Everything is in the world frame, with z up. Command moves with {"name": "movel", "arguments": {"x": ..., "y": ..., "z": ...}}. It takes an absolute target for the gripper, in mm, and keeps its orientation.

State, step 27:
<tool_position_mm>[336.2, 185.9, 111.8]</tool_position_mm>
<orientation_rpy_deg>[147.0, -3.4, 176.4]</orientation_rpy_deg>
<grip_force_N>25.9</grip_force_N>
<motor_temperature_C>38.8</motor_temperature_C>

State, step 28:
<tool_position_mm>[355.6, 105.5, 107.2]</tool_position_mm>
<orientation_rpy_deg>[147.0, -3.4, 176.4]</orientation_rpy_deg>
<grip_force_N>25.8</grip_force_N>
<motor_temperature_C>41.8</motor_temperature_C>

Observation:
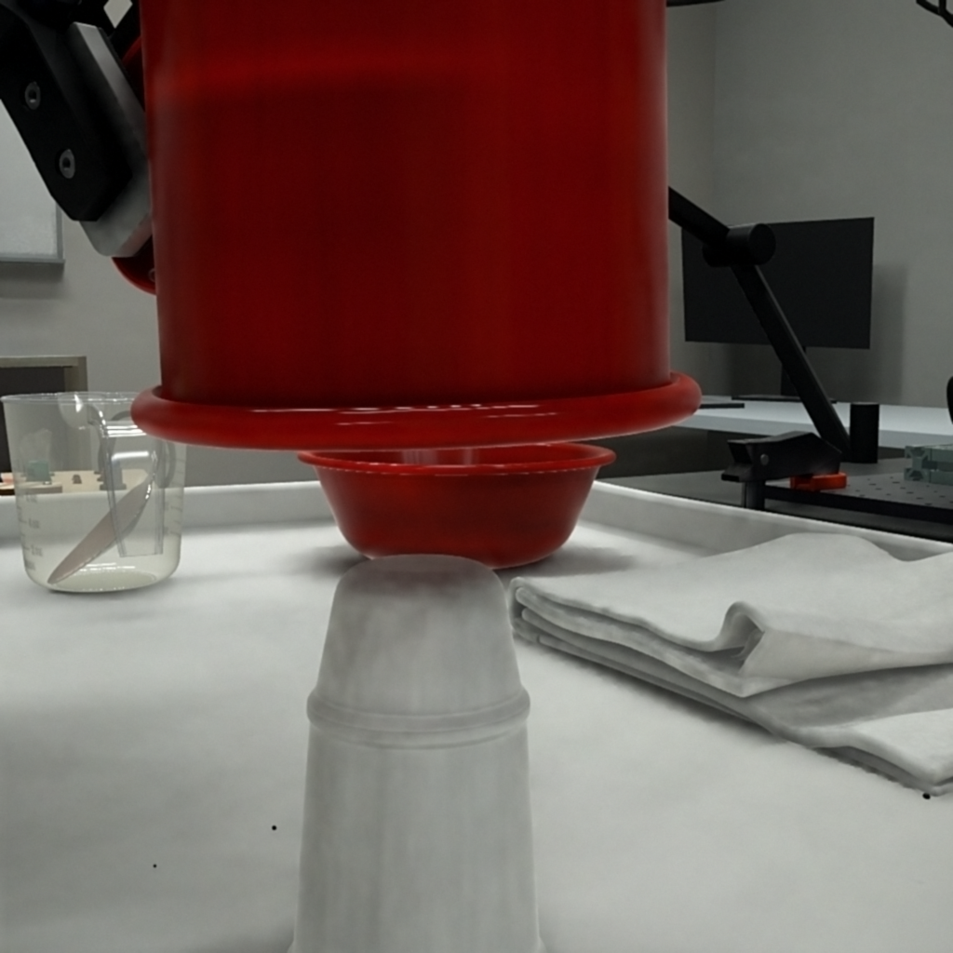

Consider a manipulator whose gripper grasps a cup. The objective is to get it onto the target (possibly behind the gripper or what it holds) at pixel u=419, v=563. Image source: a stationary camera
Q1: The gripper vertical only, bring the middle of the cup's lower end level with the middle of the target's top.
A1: {"name": "movel", "arguments": {"x": 355.6, "y": 105.5, "z": 82.6}}
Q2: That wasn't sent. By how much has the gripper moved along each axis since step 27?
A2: [19.4, -80.4, -4.6]
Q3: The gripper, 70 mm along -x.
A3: {"name": "movel", "arguments": {"x": 285.6, "y": 105.5, "z": 107.2}}
